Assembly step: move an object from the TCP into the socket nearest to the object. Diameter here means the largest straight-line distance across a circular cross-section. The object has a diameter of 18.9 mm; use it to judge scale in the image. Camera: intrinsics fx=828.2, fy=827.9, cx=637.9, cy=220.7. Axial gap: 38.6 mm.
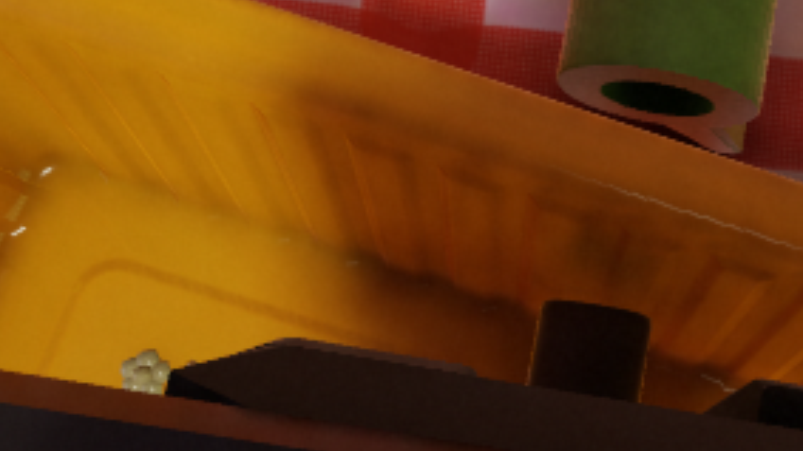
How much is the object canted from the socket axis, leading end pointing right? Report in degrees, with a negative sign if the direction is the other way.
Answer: -0.3
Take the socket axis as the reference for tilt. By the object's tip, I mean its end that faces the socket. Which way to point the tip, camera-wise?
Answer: Toward the camera.
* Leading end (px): (597, 307)
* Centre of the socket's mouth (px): (657, 99)
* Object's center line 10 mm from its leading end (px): (587, 367)
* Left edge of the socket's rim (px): (599, 89)
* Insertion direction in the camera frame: [0.16, -0.98, 0.11]
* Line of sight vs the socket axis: 75.0°
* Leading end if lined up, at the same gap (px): (621, 311)
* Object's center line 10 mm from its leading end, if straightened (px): (587, 367)
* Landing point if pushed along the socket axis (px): (635, 86)
